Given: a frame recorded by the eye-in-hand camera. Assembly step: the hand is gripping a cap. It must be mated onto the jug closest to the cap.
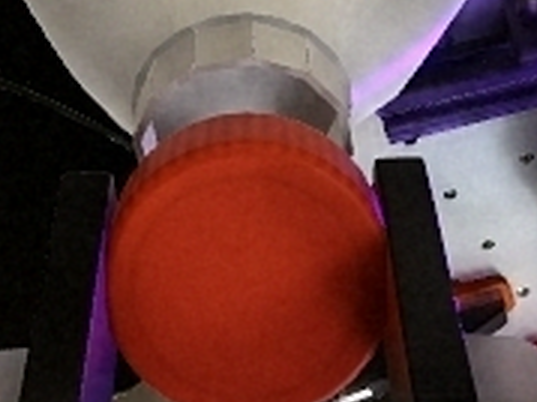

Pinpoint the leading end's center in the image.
(247, 239)

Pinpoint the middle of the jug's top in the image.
(244, 147)

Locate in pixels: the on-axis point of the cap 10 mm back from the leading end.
(247, 276)

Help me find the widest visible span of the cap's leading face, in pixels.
270

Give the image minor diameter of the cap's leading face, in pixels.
256

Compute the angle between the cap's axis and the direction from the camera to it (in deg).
27.9

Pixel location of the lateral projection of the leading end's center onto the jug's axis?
(245, 204)

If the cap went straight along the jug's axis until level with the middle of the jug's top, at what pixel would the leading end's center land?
(246, 181)

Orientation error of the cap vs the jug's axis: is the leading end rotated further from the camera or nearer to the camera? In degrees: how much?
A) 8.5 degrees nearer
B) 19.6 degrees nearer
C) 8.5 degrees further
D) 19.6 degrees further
D

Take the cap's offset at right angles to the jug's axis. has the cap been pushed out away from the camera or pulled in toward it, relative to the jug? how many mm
pushed out away from the camera, 7 mm

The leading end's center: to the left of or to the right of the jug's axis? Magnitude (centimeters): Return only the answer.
0.0 cm

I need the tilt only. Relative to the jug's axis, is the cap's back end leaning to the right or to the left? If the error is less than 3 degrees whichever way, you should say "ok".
ok
